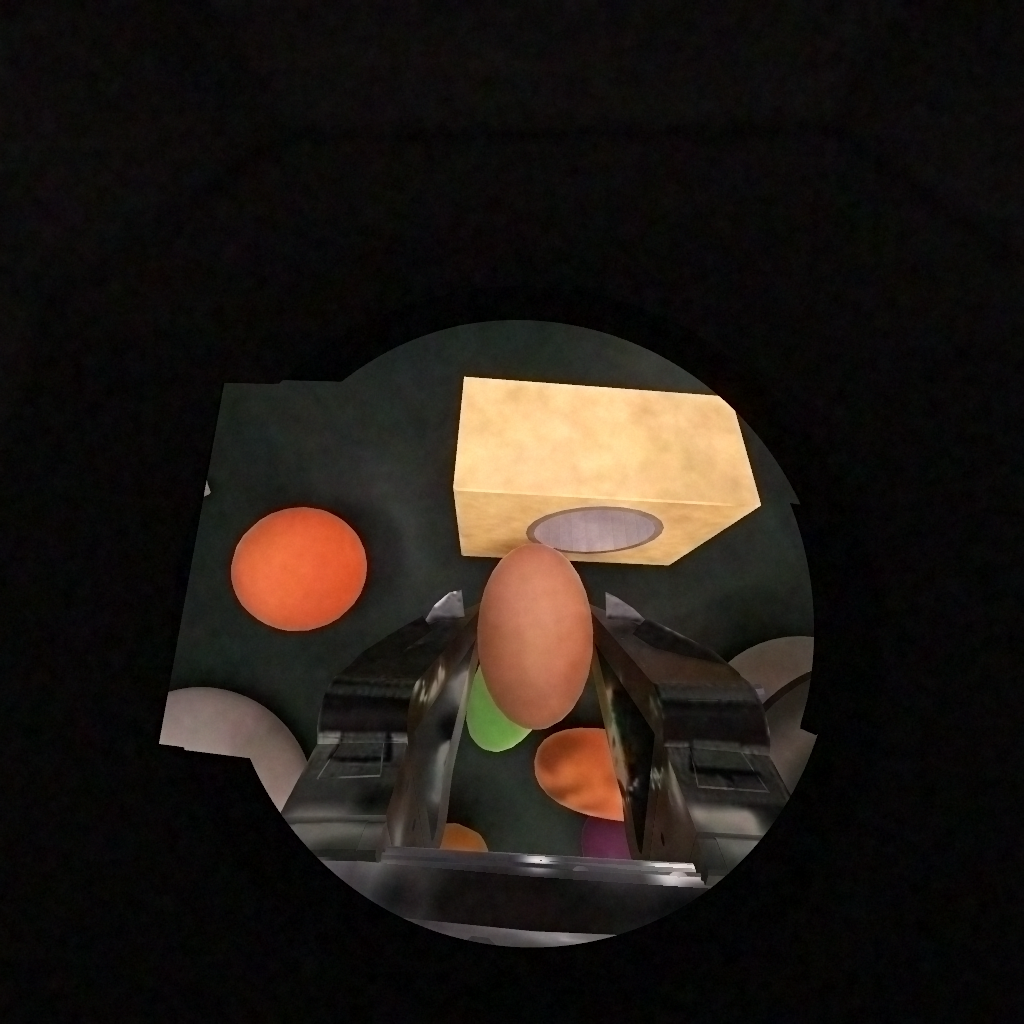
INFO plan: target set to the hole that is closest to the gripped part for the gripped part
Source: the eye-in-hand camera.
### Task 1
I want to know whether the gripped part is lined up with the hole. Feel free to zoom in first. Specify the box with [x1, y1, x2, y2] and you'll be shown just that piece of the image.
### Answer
[350, 420, 740, 810]
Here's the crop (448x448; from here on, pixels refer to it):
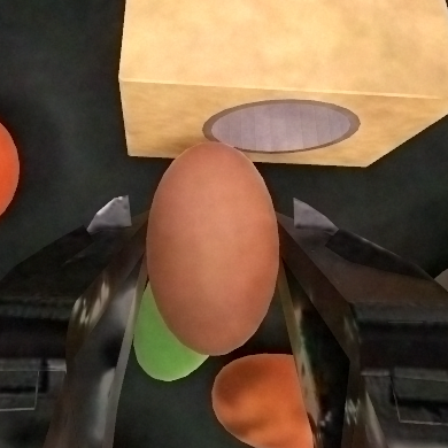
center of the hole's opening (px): (279, 130)
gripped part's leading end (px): (212, 142)
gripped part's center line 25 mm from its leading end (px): (212, 221)
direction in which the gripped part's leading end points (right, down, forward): [0.01, -0.95, 0.30]
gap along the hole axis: 3.8 mm
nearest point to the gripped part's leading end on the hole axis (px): (279, 141)
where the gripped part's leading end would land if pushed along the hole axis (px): (212, 131)
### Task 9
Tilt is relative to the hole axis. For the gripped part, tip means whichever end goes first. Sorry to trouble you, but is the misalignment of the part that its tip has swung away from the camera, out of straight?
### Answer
No
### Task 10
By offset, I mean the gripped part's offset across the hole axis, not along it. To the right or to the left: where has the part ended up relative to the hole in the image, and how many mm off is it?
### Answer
To the left, 21.7 mm
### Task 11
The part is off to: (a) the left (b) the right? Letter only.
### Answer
a
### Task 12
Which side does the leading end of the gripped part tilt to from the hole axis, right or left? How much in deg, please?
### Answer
0°
